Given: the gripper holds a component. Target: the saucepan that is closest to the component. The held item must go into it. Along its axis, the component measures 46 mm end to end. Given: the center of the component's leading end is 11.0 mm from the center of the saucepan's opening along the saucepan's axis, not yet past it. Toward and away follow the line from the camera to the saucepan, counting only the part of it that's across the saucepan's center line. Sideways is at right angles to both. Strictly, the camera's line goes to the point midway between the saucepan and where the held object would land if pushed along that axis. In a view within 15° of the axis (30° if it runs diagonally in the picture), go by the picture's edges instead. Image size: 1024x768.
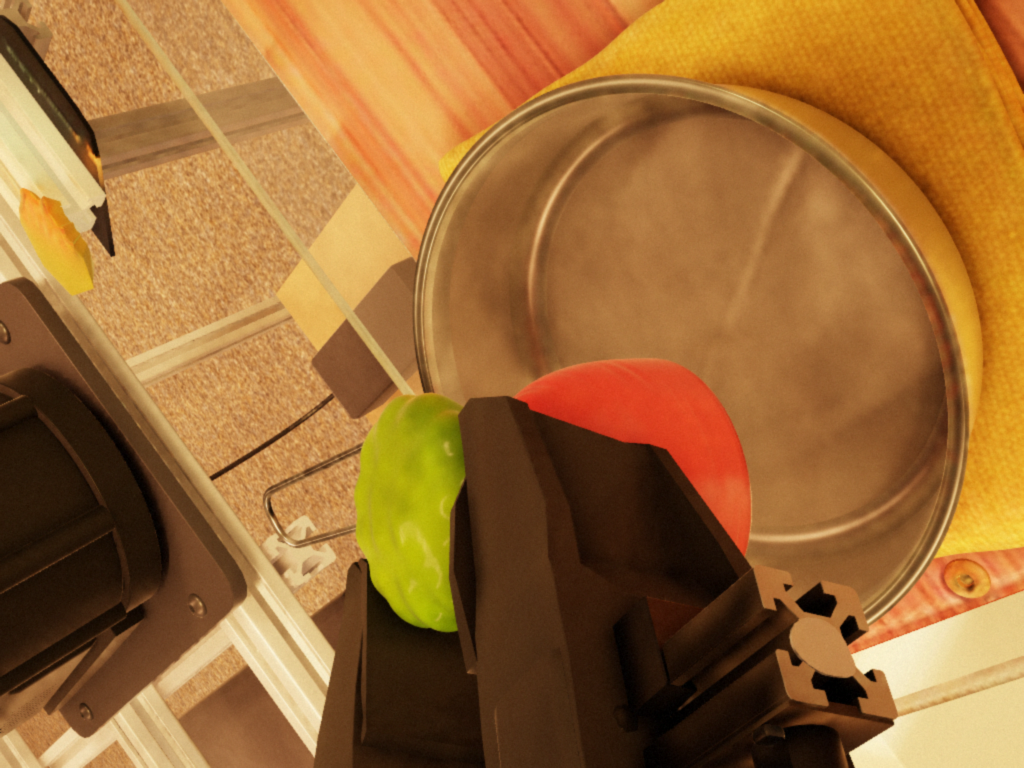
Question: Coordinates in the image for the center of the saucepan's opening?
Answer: (650, 397)

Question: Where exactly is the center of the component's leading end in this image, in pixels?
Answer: (662, 485)

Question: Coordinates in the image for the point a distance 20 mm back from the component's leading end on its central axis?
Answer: (552, 499)

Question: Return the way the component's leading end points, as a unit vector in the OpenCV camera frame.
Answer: [0.83, -0.04, 0.56]

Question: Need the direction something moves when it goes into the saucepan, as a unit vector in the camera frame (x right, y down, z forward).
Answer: [0.59, -0.38, 0.71]

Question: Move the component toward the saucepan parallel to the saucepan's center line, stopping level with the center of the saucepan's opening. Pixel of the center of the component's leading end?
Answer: (697, 453)

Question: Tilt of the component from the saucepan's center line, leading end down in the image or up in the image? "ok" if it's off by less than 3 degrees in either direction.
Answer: down

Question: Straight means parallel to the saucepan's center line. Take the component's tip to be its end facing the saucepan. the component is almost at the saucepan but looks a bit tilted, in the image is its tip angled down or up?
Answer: its tip is angled down.

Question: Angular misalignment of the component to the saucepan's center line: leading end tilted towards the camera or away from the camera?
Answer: towards

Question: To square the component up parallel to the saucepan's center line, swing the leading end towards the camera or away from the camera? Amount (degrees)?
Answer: 3 degrees away

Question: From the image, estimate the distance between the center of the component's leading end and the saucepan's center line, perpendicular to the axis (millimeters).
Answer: 11.2
